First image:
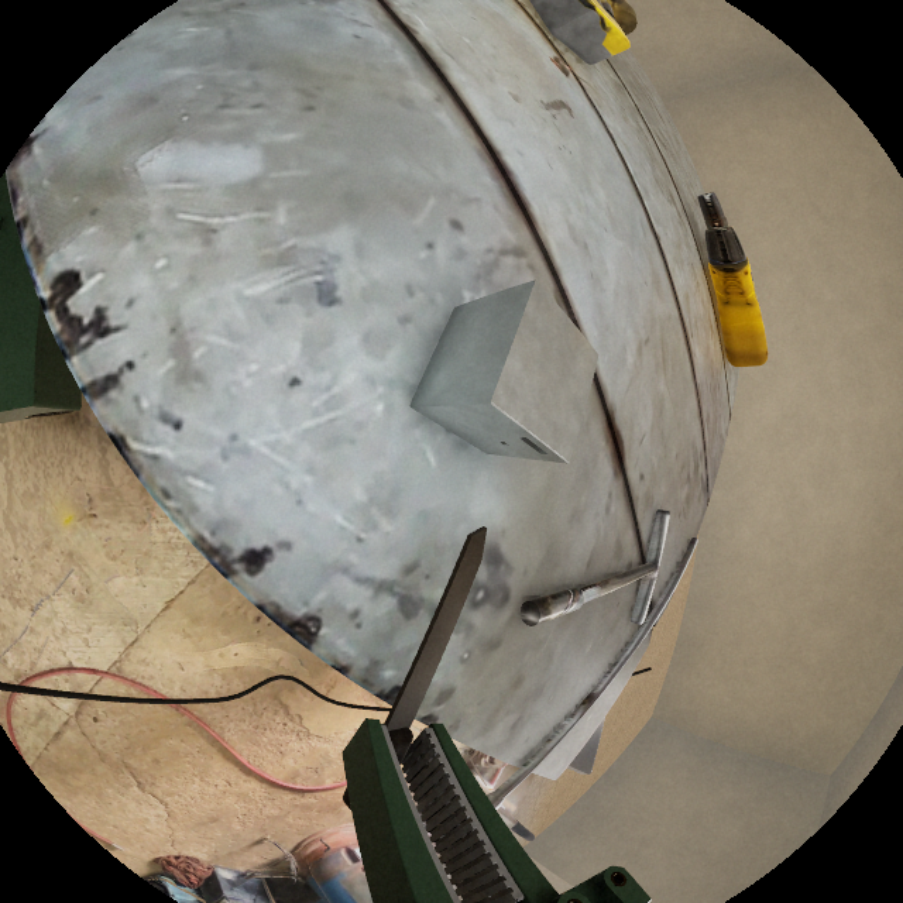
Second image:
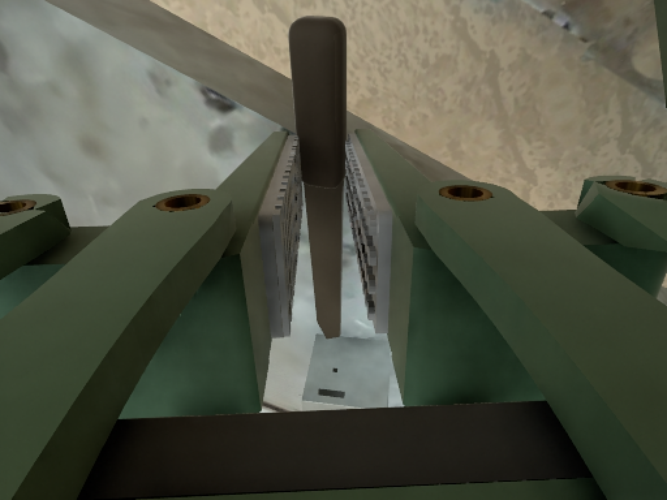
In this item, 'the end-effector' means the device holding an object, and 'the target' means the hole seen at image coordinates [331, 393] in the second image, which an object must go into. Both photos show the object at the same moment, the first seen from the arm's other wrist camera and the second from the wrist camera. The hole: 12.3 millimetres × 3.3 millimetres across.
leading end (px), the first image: (483, 526)
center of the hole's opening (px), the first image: (533, 445)
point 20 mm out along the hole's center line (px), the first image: (511, 509)
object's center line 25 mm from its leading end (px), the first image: (453, 600)
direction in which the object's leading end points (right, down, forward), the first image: [0.37, -0.91, 0.18]
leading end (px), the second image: (329, 338)
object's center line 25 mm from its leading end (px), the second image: (327, 297)
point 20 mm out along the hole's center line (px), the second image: (330, 367)
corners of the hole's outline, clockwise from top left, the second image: (318, 388), (345, 391), (344, 398), (317, 394)
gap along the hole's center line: 27 mm
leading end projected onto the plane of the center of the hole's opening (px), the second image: (330, 374)
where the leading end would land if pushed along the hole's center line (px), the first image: (513, 446)
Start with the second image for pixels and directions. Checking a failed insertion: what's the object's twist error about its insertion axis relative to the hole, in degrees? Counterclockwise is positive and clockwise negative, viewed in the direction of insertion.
-11°
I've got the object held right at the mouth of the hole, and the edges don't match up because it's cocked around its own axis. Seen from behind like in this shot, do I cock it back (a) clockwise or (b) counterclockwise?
b
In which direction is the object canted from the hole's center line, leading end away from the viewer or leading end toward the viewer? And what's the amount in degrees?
1° toward
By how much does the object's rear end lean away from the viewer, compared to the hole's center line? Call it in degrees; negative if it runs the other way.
1
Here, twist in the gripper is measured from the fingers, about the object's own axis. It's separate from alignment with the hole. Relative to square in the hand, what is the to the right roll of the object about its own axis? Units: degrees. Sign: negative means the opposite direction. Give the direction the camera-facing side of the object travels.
-21
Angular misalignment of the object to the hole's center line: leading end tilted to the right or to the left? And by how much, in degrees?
0°
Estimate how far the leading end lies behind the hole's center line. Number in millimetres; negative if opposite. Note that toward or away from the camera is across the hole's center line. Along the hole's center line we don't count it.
10
